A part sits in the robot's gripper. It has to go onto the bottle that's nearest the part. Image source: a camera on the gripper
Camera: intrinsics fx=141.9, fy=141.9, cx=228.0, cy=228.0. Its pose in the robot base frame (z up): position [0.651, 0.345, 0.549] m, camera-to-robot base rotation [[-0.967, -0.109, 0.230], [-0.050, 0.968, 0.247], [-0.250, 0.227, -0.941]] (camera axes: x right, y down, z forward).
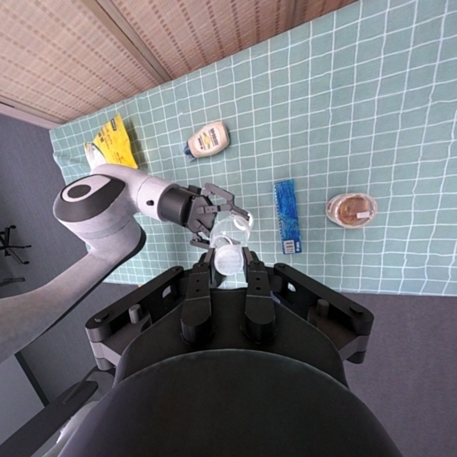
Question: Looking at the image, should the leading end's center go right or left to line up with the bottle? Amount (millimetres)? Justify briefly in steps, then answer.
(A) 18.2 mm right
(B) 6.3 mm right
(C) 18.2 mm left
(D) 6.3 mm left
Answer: Leading end at (228, 256), bottle at (218, 249)
Gap along the axis ≈ 19.4 mm
Pushed straight on, it lands at (232, 250)
Its miss has a component of 14.0 px right
Scale that way ≈ 0.77 px/mm
Offset = 14.0 / 0.77 = 18.2 mm
=> C

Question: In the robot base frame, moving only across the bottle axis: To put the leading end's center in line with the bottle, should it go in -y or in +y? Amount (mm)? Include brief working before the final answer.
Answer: Move right ≈ -18.2 mm, along [-1.00, -0.05, 0.00]
Move down in the image ≈ 1.1 mm, along [-0.05, 1.00, 0.00]
y: -18.2 × -0.05 + 1.1 × 1.0 = 2.0 mm
=> +y, 2.0 mm

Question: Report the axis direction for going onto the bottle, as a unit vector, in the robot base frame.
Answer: [0.00, 0.00, -1.00]

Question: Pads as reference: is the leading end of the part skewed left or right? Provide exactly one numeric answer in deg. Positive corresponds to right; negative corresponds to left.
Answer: -1

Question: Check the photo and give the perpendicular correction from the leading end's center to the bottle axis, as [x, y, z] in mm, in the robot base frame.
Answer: [18.1, 2.1, 0.0]

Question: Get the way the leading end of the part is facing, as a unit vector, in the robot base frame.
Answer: [0.27, -0.06, -0.96]

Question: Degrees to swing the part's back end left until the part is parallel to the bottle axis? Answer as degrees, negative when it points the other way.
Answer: 15

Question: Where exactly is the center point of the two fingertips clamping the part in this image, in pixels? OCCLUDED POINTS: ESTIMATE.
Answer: (228, 257)

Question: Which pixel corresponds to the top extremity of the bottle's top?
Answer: (218, 239)

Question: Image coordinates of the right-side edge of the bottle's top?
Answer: (228, 250)

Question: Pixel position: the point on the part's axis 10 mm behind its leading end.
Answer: (228, 261)

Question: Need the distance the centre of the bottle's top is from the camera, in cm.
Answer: 18.3 cm

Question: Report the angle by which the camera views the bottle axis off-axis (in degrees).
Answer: 29 degrees
